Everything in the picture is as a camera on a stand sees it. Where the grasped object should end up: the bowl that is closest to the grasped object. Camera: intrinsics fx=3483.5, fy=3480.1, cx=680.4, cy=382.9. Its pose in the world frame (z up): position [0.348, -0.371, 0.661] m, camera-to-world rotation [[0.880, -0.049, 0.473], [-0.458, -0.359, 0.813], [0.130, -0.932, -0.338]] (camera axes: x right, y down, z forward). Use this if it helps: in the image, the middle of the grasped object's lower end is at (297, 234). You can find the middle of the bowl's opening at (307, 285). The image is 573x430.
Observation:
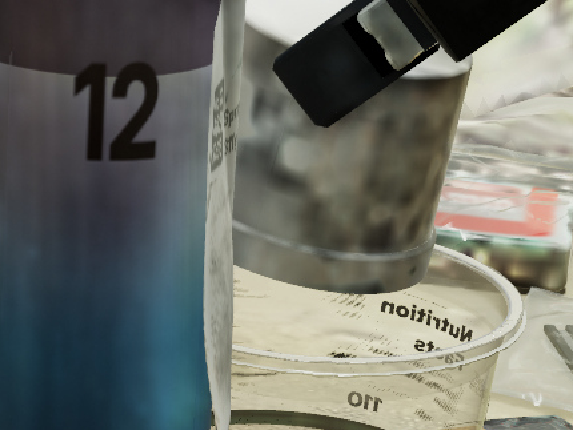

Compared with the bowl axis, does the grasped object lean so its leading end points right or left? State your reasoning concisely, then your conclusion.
Leading end at (297, 234)
20 mm back along its center line: (315, 164)
If it were straight, that would be at (304, 161)
The difference has a component of 12.0 px right
At about 3.87 px/mm, that's 12.0 / 3.87 = 3.1 mm
Its back end leans asin(3.1 / 20) = 9° that way, so its leading end points left
=> Left
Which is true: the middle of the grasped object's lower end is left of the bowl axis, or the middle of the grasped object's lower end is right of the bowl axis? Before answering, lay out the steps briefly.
Leading end at (297, 234), bowl at (307, 285)
Gap along the axis ≈ 17.5 mm
Pushed straight in, it lands at (290, 296)
Its miss has a component of 15.8 px left
Scale that way ≈ 3.8 px/mm
Offset = 15.8 / 3.8 = 4.2 mm
=> Left
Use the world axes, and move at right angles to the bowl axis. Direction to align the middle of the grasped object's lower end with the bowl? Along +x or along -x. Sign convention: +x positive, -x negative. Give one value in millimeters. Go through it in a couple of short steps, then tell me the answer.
Move right ≈ 4.1 mm, along [0.92, -0.40, 0.00]
Move farther from the camera ≈ 10.2 mm, along [0.40, 0.92, 0.00]
x: 4.1 × 0.92 + 10.2 × 0.4 = 7.9 mm
=> 7.9
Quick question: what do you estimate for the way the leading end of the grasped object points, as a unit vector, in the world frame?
[-0.12, 0.11, -0.99]
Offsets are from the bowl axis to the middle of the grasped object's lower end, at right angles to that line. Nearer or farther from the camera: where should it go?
farther
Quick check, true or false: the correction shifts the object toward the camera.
False
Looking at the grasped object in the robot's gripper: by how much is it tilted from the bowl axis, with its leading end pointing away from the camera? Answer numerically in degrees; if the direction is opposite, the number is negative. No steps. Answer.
3
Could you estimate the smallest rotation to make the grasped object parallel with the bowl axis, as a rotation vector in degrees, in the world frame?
[-7, -7, 0]
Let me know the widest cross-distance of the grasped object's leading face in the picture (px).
271 px
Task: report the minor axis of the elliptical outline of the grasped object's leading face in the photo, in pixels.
96 px
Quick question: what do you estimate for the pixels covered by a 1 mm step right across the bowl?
3.8
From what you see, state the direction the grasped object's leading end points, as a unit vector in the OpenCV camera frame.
[-0.29, 0.88, 0.37]
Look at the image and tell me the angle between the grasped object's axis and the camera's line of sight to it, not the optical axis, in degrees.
69 degrees
